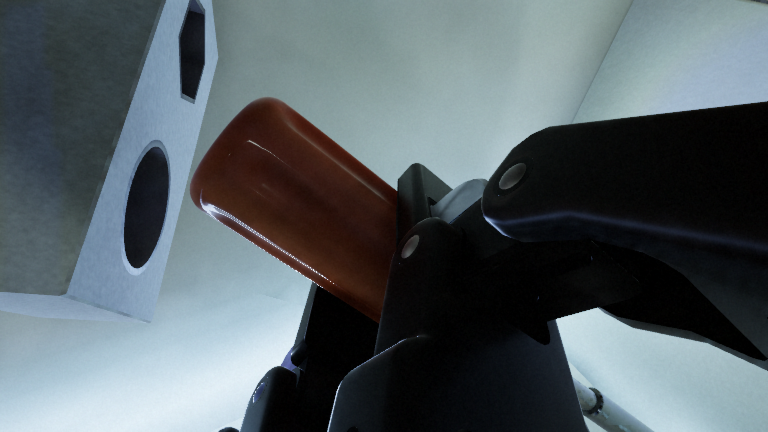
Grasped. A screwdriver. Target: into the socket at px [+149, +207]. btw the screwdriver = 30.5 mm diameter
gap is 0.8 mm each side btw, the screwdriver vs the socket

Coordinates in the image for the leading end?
[224, 142]
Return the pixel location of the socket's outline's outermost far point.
[166, 205]
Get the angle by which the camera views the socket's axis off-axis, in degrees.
74°
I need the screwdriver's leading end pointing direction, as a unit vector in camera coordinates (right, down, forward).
[-0.77, -0.58, -0.28]
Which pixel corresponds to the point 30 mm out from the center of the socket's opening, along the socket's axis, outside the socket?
[267, 223]
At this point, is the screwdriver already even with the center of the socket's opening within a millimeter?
No
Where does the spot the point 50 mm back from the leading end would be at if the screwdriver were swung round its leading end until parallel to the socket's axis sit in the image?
[429, 180]
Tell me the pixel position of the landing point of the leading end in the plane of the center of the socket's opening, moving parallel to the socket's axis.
[130, 124]
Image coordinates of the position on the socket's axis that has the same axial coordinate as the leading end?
[224, 217]
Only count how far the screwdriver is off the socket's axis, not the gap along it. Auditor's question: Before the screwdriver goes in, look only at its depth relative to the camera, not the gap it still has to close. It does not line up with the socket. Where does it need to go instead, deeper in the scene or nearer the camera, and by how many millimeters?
Deeper in the scene, 20.4 mm
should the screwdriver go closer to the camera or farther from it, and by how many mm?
farther from the camera, 20.4 mm
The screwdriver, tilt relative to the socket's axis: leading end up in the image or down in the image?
Up
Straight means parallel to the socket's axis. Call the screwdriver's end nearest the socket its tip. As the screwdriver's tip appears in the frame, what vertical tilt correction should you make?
Tip tilted down
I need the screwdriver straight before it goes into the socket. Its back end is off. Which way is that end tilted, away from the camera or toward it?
Away from the camera.
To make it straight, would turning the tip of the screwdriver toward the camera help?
No
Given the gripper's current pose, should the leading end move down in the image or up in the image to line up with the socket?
Down
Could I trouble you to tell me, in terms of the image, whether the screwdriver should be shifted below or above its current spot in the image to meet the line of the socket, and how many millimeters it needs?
Below, 18.4 mm
